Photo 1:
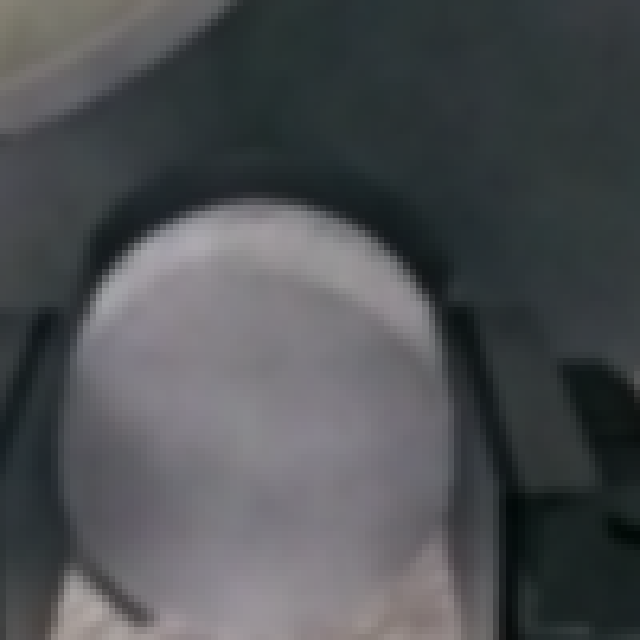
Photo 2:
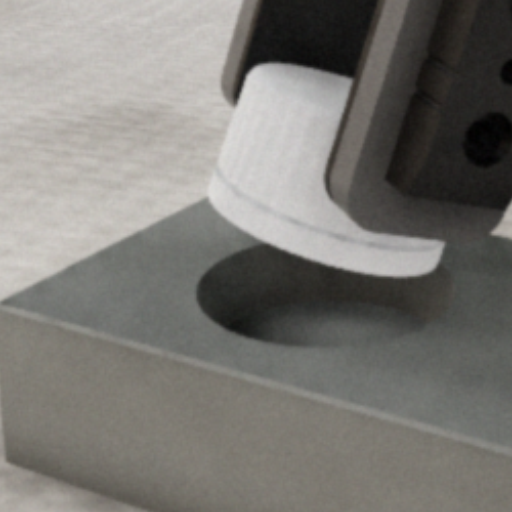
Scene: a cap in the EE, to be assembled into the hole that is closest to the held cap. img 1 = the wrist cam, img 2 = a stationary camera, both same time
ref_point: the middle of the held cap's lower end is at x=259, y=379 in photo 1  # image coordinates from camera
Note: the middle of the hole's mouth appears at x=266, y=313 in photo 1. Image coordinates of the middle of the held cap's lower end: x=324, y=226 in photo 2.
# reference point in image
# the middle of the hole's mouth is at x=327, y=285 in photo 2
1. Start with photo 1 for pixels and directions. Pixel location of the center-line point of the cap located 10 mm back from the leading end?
x=257, y=424

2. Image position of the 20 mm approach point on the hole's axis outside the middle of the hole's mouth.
x=254, y=464

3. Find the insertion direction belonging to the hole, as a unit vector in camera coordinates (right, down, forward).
[0.04, -0.51, 0.86]

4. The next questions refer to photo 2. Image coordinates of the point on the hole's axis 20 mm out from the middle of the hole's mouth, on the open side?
x=328, y=147

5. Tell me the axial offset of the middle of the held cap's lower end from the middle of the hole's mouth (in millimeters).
8.8 mm

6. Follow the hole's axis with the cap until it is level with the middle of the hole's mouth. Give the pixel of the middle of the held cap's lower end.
x=324, y=285

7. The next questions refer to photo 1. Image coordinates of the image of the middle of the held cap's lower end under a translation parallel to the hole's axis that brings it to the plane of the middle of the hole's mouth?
x=264, y=317

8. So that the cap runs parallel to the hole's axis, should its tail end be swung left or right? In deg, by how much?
Left, 0.6°

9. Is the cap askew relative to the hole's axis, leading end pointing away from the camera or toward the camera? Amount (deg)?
Away, 18.6°

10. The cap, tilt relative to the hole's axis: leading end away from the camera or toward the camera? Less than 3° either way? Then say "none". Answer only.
Away
